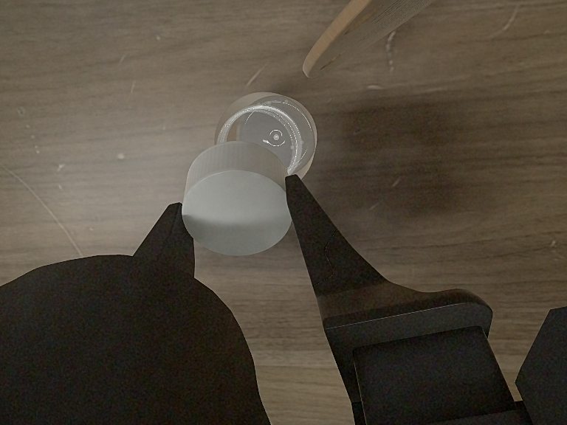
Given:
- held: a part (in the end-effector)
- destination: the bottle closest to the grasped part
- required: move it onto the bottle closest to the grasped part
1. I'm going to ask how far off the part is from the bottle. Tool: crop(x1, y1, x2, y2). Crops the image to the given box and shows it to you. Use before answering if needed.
crop(80, 10, 340, 270)
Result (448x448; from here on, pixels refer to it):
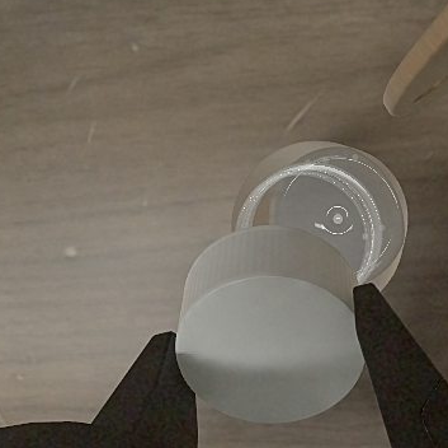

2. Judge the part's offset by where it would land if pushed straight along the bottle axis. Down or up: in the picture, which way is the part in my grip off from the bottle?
down

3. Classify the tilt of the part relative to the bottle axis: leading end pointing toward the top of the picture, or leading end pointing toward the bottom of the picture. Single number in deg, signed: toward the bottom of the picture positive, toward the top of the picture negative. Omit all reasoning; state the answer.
-25

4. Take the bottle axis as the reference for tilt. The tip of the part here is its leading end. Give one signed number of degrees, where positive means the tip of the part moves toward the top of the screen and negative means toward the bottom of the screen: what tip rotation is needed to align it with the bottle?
-25

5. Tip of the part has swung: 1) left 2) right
1

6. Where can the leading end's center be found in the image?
(273, 302)

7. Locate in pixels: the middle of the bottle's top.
(301, 240)

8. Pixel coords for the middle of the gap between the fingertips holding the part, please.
(261, 329)

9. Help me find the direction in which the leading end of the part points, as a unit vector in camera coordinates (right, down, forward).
[-0.07, -0.62, 0.78]

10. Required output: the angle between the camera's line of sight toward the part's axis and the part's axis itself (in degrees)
35°

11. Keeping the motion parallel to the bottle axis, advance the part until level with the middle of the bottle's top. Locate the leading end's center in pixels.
(284, 291)
